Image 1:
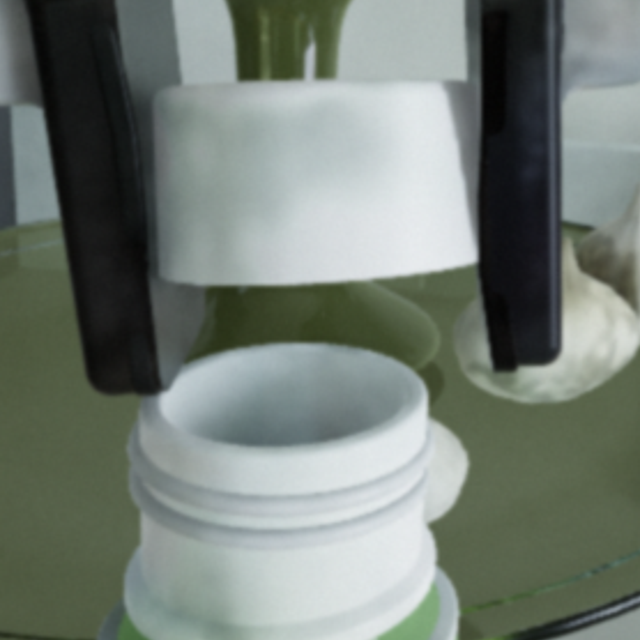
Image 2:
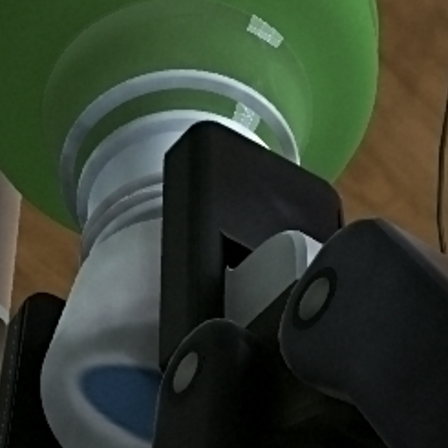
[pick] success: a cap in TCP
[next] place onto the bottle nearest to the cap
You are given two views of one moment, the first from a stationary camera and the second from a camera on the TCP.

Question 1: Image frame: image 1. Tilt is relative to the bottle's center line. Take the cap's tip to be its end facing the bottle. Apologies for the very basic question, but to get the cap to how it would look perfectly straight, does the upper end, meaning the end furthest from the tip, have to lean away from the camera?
No
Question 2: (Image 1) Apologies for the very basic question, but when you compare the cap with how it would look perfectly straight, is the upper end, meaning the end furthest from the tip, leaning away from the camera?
Yes
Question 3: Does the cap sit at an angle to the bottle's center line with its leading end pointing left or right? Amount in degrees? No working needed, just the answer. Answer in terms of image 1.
right, 3.2°
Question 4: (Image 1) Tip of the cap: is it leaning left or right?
Right.
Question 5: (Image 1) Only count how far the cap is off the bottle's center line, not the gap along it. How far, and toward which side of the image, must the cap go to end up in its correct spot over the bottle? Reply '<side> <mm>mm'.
left 3.8mm
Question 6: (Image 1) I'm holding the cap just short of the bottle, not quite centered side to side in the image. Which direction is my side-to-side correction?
Leftward.
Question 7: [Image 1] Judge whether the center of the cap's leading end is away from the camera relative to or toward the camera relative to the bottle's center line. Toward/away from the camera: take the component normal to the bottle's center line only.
away
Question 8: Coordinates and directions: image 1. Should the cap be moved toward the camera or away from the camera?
toward the camera
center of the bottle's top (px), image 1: [289, 391]
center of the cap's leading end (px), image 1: [332, 263]
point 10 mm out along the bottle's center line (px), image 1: [289, 292]
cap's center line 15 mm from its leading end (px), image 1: [325, 106]
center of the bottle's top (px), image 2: [186, 285]
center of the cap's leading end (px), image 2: [192, 321]
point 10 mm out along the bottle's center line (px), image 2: [188, 336]
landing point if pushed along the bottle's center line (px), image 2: [189, 259]
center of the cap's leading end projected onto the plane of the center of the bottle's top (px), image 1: [331, 381]
